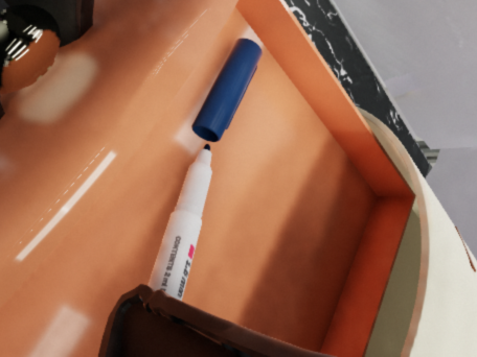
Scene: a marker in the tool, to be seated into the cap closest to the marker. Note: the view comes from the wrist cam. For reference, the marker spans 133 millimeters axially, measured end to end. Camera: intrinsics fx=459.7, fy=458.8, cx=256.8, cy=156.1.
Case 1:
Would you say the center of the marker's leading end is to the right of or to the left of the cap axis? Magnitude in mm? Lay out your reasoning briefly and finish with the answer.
Leading end at (208, 144), cap at (205, 133)
Gap along the axis ≈ 2.6 mm
Pushed straight in, it lands at (211, 138)
Its miss has a component of 7.1 px to the right
Scale that way ≈ 2.85 px/mm
Offset = 7.1 / 2.85 = 2.5 mm
Final answer: right, 2.5 mm
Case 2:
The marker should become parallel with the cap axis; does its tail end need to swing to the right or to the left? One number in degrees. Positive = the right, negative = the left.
-7
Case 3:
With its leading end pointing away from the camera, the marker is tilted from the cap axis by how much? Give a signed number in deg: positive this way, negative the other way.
+21
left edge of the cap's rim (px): (192, 127)
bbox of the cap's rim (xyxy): [192, 125, 218, 141]
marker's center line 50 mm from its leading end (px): (171, 269)
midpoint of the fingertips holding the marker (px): (188, 296)
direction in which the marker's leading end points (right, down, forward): [0.13, -0.72, 0.68]
